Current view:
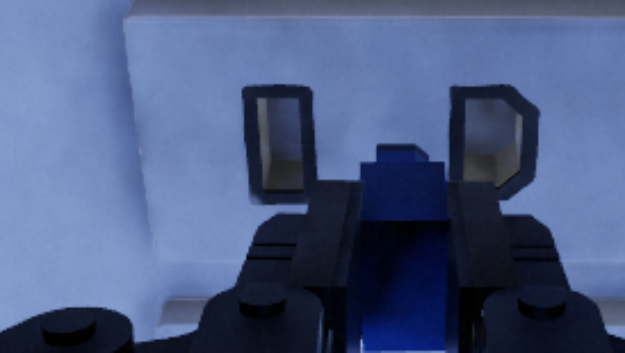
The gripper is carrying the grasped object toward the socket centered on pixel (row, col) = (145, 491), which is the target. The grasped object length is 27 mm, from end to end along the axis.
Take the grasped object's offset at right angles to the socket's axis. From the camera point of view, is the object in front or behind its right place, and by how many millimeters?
In front, 5 mm

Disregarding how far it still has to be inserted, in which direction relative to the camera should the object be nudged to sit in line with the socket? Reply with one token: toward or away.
away

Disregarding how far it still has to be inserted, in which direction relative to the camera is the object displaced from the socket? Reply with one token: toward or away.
toward

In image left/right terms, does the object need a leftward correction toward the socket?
No

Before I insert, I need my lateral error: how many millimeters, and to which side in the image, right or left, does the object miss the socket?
15 mm, left

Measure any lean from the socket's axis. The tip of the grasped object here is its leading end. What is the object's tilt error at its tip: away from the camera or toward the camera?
The tip is off by 4.6° away from the camera.

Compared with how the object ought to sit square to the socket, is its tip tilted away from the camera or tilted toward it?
Away from the camera

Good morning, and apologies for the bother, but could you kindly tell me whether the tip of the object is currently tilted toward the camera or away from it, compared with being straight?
Away
